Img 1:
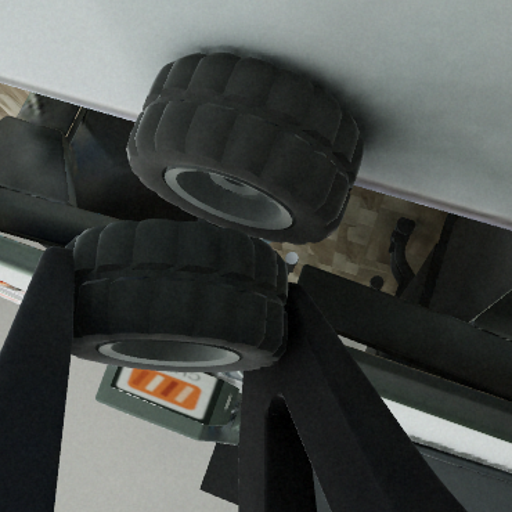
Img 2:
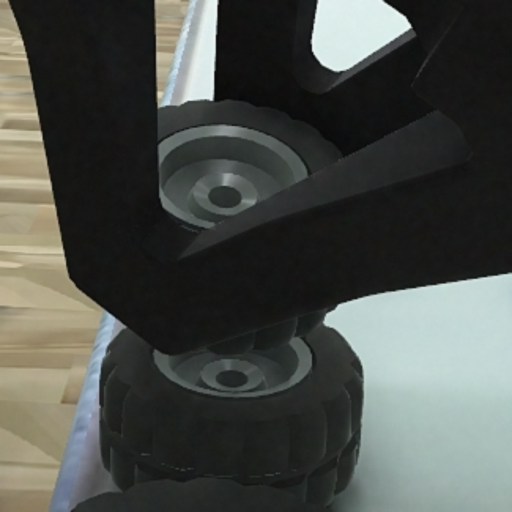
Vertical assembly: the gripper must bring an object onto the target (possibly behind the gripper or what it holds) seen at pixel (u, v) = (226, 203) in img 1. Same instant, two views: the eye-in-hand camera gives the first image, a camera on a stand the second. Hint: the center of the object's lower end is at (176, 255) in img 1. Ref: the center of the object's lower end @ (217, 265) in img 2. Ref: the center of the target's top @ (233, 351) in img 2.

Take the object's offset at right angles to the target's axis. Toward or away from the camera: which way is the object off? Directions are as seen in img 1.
Away from the camera

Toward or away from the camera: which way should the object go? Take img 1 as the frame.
Toward the camera

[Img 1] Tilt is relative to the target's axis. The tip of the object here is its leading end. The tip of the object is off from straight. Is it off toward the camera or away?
away

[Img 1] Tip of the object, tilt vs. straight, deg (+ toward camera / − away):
-8°

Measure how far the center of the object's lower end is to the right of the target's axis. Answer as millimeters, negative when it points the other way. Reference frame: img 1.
-3.8

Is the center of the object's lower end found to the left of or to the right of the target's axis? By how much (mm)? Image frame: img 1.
3.8 mm left

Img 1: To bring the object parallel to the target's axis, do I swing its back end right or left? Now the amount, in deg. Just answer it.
17 deg left
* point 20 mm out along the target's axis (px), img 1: (173, 344)
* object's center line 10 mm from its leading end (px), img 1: (171, 327)
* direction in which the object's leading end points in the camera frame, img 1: [0.05, -0.95, 0.31]
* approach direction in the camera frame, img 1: [0.35, -0.92, 0.20]
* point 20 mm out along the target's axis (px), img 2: (240, 188)
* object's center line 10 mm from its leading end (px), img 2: (224, 200)
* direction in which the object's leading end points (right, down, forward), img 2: [-0.08, 0.82, 0.56]
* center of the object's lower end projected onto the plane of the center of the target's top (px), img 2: (214, 331)
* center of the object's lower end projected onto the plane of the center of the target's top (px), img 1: (198, 199)

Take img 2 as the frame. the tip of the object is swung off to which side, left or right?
left

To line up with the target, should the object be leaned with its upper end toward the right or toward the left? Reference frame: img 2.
Its upper end should be leaned toward the left.
